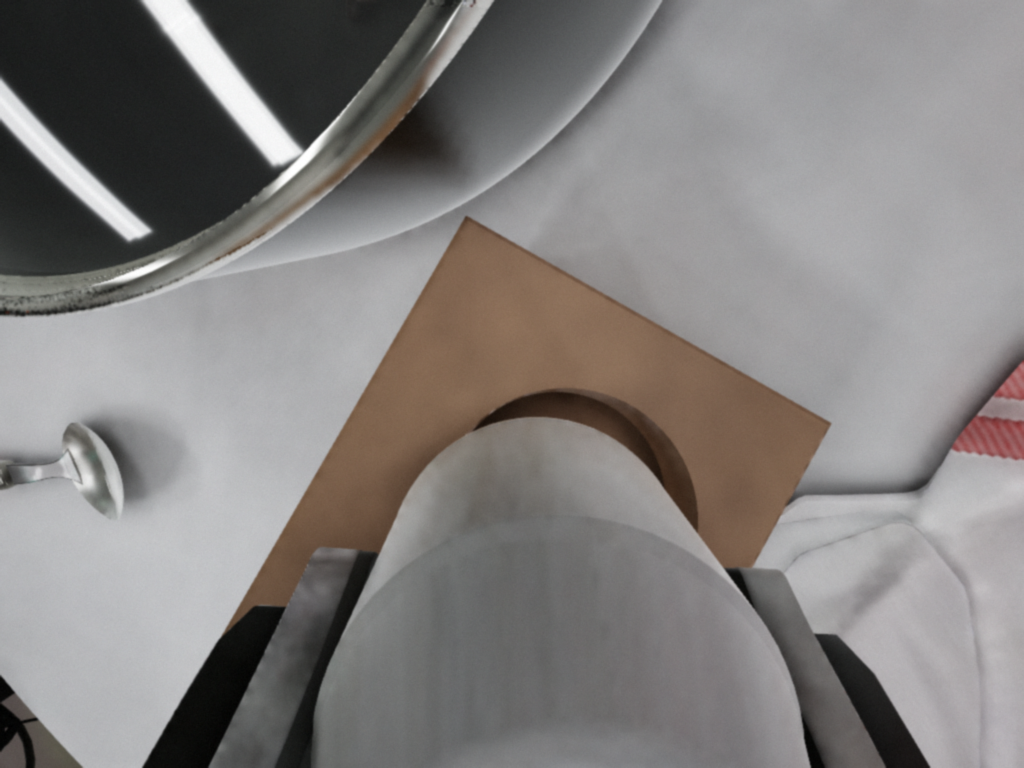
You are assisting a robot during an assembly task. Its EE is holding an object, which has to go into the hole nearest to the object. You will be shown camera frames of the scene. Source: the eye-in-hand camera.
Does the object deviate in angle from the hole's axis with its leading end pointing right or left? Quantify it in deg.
1 degree right
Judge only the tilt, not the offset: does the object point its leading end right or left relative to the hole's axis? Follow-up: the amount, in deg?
1 degree right
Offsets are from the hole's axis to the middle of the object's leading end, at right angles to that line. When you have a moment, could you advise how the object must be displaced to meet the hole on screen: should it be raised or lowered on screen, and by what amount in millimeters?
Raised, 3.7 mm
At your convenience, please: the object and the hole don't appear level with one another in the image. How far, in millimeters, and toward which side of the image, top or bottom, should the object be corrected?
Toward the top, 3.7 mm
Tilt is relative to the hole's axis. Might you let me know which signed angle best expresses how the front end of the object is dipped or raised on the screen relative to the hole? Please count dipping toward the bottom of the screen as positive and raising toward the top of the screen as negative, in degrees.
-5°
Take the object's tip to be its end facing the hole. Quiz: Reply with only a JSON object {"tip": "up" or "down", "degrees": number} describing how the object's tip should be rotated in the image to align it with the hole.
{"tip": "down", "degrees": 5}
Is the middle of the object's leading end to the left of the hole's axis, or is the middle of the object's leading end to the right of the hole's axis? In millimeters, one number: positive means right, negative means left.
-6.0
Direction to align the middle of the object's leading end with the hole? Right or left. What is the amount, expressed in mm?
6.0 mm right
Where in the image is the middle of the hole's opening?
[566, 520]
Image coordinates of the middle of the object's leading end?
[536, 560]
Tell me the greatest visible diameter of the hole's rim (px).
266
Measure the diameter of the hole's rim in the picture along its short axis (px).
262
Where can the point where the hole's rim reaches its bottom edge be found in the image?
[566, 654]
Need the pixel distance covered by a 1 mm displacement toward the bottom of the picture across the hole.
5.7
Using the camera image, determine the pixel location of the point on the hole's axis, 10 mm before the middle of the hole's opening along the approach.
[571, 530]
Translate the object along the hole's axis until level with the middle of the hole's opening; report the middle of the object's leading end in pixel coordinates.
[532, 541]
